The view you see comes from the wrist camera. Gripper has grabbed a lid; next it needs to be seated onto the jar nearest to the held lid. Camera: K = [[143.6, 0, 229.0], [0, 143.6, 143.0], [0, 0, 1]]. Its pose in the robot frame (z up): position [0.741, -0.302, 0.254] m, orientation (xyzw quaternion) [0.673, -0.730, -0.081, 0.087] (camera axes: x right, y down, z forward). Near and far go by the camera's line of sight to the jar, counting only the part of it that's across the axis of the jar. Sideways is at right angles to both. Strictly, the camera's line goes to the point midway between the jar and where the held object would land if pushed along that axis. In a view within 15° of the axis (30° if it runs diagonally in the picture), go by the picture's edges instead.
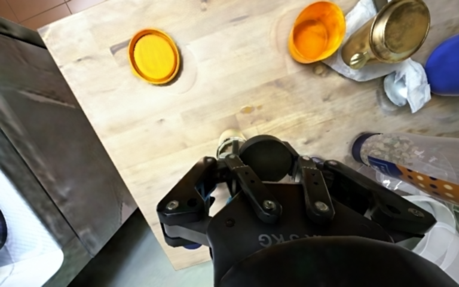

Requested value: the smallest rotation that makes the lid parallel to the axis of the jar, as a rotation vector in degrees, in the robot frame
[4, 9, 0]
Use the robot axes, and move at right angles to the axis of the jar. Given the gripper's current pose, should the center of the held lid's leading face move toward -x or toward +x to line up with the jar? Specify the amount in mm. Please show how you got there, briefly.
Move to the right ≈ -27.4 mm, along [0.32, -0.95, 0.00]
Move away from the viewer ≈ -0.8 mm, along [-0.95, -0.32, 0.00]
x: -27.4 × 0.32 + -0.8 × -0.95 = -8.0 mm
Final answer: 8.0 mm -x
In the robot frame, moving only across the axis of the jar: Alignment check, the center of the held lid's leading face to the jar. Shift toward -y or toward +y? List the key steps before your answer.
Move to the right ≈ -27.4 mm, along [0.32, -0.95, 0.00]
Move away from the viewer ≈ -0.8 mm, along [-0.95, -0.32, 0.00]
y: -27.4 × -0.95 + -0.8 × -0.32 = 26.3 mm
Final answer: +y
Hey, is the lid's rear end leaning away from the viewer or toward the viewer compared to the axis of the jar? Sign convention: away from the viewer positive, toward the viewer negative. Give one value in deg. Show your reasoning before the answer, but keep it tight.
If it were straight, the lid would be seen about 24° from end-on
It's seen about 30° from end-on
Its rear end leans 30 - 24 = 6° away from the viewer, so its leading end points toward the viewer
Final answer: 6
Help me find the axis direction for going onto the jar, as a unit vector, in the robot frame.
[0.00, 0.00, -1.00]
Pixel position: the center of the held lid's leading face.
[262, 157]
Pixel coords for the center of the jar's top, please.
[235, 157]
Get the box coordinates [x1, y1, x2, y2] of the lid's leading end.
[237, 134, 287, 178]
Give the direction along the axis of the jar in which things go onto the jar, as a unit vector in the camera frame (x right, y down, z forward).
[-0.02, -0.24, 0.97]
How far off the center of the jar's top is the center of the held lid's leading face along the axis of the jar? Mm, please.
Can't tell exactly at this size: about 13 to 32 mm. A closer look would help.
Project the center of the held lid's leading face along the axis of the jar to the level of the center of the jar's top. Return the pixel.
[256, 149]
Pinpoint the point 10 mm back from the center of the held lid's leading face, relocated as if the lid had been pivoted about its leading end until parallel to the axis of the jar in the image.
[264, 161]
